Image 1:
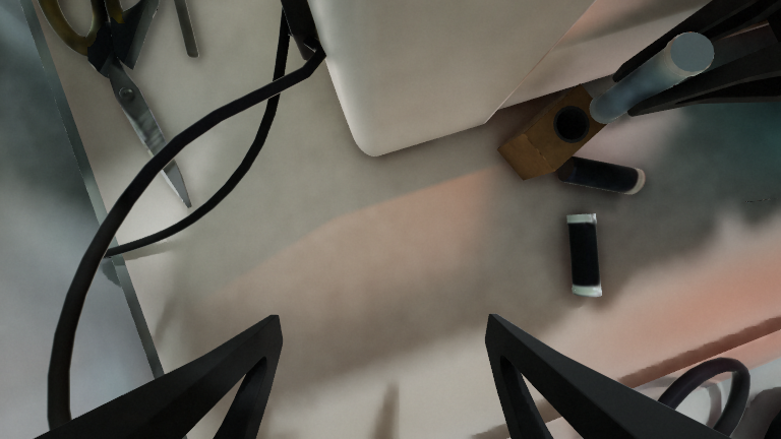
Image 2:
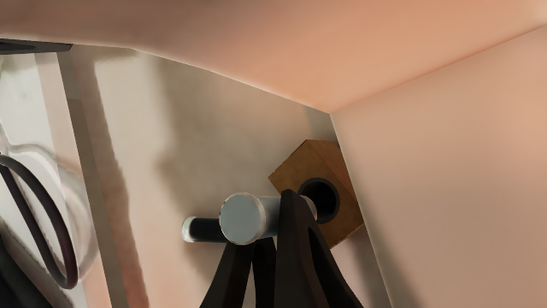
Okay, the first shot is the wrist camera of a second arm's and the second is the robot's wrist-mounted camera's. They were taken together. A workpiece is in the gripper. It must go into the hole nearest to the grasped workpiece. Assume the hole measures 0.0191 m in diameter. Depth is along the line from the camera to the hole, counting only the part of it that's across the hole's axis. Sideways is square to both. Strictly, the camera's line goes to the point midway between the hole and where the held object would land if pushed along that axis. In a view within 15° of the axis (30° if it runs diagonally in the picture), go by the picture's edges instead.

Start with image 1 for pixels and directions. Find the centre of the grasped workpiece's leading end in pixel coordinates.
(604, 109)
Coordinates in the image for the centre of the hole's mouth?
(571, 124)
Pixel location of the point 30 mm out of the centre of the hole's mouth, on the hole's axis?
(610, 104)
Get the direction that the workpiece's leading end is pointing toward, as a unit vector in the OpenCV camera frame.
[0.07, 0.05, 1.00]
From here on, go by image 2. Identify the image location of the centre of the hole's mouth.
(317, 200)
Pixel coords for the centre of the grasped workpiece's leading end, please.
(299, 213)
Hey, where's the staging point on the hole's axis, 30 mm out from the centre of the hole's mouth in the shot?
(290, 209)
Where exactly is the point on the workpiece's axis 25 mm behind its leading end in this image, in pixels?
(274, 215)
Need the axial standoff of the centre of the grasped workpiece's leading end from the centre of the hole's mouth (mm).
22.5
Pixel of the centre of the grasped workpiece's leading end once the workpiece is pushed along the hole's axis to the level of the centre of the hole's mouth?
(319, 206)
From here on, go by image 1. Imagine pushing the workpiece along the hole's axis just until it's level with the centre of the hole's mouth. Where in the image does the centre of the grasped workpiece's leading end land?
(576, 123)
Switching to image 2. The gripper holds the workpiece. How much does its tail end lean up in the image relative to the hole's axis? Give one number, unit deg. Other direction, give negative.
6
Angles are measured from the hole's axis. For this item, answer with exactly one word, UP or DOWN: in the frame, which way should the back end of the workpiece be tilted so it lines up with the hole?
DOWN
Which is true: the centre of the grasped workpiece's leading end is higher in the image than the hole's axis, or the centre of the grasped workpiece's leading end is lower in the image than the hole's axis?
Lower
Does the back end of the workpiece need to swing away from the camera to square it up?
Yes
